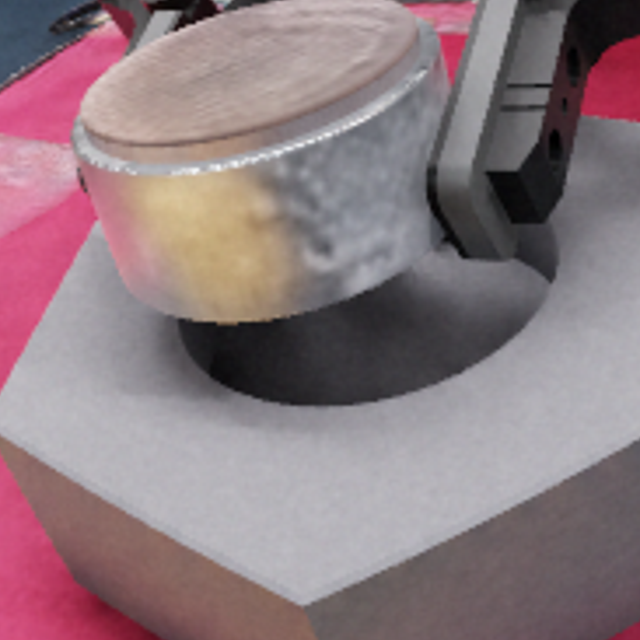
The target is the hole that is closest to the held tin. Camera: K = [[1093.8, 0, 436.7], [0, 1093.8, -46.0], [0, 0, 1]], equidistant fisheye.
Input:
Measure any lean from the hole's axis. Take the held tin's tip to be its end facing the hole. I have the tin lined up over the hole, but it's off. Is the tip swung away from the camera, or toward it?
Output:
Toward the camera.

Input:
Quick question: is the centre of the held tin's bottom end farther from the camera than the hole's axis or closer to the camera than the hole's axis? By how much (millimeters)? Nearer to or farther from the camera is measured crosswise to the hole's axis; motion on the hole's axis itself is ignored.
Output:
3.7 mm farther
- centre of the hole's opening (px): (364, 273)
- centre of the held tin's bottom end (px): (293, 216)
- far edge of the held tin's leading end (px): (277, 144)
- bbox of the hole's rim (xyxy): [177, 169, 558, 405]
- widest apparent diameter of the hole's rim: 388 px
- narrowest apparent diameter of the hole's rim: 223 px
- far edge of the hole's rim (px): (335, 181)
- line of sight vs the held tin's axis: 62°
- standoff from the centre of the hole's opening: 11.7 mm
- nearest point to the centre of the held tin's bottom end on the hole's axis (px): (348, 214)
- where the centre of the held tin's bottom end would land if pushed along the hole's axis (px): (310, 274)
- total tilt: 4°
